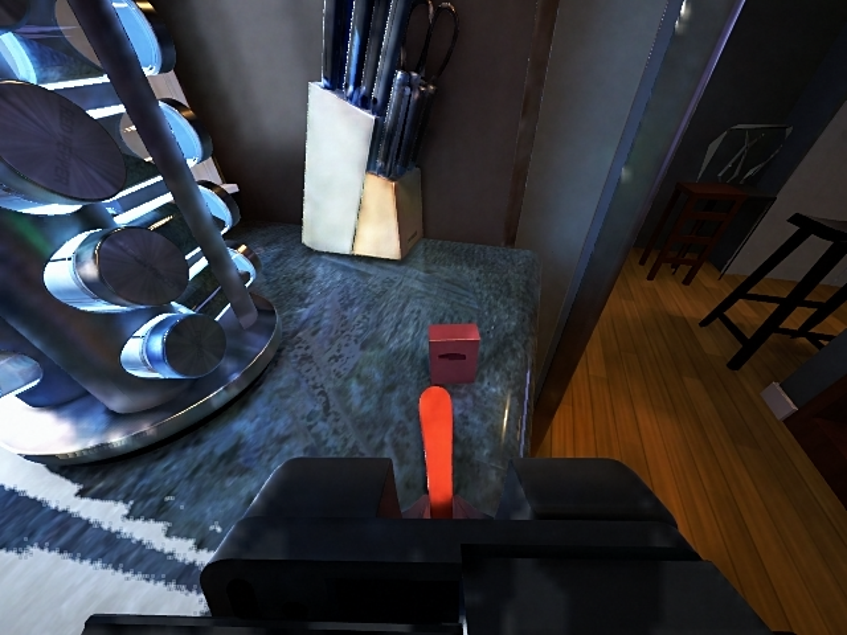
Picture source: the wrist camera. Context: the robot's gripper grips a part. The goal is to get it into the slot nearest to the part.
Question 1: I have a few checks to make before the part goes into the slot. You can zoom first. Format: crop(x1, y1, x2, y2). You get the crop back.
crop(270, 290, 490, 510)
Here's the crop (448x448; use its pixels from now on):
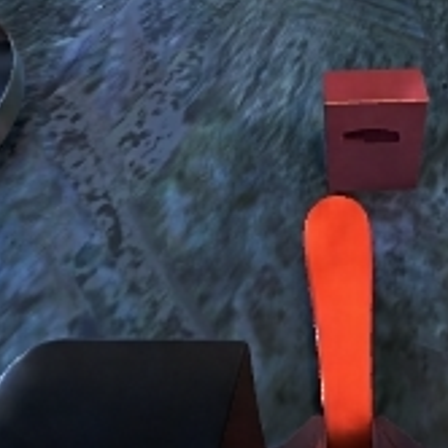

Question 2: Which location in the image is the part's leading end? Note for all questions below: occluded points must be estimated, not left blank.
(336, 199)

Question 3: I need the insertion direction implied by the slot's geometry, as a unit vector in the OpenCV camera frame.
[-0.02, -0.61, 0.79]

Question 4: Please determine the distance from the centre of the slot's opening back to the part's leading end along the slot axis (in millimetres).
26.5 mm

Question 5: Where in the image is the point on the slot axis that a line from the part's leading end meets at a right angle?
(378, 190)

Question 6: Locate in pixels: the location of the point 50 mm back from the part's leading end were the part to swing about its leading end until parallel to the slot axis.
(345, 342)

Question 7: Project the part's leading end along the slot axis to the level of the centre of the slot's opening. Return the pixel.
(332, 145)

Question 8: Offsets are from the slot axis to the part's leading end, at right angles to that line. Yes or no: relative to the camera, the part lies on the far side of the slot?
Yes

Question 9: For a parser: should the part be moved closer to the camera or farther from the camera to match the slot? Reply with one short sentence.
It should be moved closer to the camera.

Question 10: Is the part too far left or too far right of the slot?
left

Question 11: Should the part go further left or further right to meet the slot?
right
